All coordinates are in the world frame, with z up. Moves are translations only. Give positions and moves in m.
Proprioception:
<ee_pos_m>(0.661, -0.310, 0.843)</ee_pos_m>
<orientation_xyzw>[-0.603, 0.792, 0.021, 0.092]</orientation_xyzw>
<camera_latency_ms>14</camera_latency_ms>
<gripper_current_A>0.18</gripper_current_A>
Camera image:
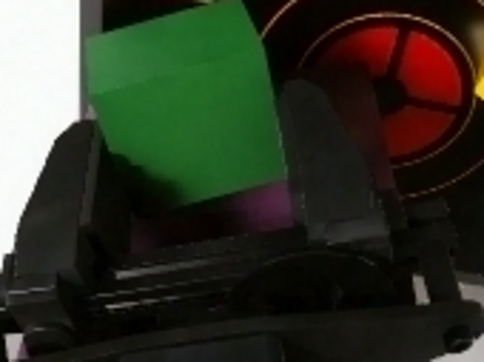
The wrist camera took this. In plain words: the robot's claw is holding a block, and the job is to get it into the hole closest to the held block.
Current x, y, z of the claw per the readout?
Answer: (0.661, -0.310, 0.843)

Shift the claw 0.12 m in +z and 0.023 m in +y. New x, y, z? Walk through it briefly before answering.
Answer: Now at (0.661, -0.310, 0.843)
Move by (0.000, 0.023, 0.120)
x: 0.661 + 0.000 = 0.661
y: -0.310 + 0.023 = -0.287
z: 0.843 + 0.120 = 0.963
Final answer: (0.661, -0.287, 0.963)
